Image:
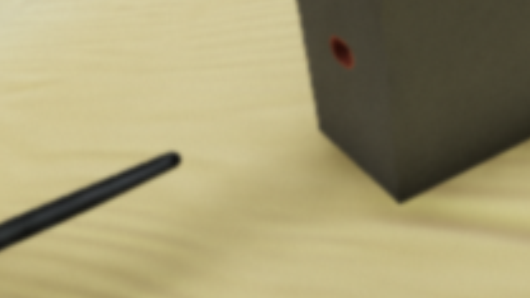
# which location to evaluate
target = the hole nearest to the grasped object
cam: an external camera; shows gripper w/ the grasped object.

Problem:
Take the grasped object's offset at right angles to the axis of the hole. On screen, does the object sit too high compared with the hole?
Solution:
No
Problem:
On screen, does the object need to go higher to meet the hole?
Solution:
Yes
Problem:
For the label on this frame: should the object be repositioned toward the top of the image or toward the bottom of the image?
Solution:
Top
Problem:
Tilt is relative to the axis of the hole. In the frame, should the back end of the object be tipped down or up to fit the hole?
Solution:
down
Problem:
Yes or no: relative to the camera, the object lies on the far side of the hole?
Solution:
No
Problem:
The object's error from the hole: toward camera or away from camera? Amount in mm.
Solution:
Toward camera, 3.4 mm.
